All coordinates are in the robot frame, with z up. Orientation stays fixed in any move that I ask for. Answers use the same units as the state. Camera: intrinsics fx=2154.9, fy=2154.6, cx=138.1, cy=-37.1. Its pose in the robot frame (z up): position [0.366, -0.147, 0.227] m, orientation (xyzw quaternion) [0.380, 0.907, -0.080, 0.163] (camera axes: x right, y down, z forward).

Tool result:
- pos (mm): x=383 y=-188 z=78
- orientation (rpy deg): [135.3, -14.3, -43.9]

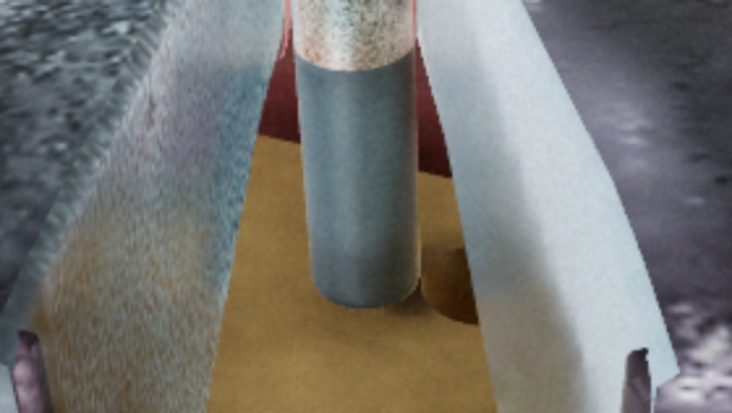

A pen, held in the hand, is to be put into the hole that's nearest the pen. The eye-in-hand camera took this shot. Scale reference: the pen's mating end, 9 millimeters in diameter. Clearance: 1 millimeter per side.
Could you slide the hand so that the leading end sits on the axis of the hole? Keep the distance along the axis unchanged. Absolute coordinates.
x=376 y=-183 z=74
